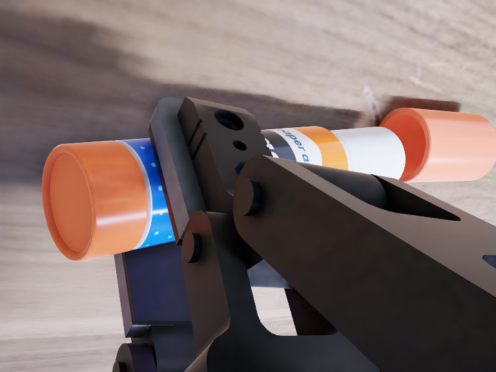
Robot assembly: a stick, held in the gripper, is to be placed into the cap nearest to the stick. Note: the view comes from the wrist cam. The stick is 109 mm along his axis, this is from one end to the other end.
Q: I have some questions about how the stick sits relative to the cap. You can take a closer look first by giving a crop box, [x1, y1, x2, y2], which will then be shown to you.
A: [280, 60, 460, 240]
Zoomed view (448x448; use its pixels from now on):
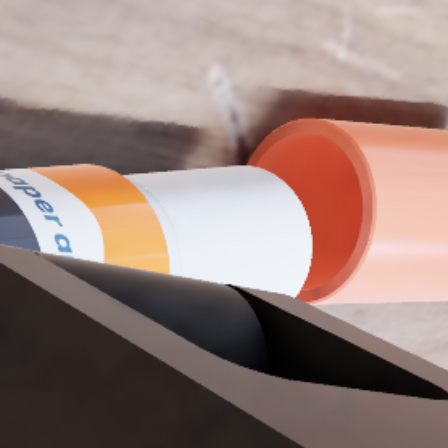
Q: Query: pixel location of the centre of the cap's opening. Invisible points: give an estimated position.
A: x=300, y=211
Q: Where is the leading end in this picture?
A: x=244, y=243
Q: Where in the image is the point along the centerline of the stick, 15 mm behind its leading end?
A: x=175, y=253
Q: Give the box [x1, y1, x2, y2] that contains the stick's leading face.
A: [181, 165, 313, 320]
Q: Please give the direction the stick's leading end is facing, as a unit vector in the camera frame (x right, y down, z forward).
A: [0.73, -0.12, 0.67]
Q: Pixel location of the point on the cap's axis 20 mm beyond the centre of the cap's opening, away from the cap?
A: x=187, y=208
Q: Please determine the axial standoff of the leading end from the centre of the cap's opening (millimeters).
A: 7.9
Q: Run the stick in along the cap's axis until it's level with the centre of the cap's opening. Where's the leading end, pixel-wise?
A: x=287, y=243
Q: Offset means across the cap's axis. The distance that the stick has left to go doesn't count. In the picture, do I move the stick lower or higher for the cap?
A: Move it higher in the picture.
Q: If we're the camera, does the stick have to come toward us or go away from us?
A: toward us
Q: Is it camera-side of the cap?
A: No.
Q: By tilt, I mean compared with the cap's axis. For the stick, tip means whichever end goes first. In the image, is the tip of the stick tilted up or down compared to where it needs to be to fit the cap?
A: up
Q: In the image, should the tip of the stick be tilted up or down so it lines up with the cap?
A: down
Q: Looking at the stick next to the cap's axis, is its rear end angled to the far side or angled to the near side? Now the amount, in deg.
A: 11° to the near side
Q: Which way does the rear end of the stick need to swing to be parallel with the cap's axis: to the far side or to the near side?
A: far side
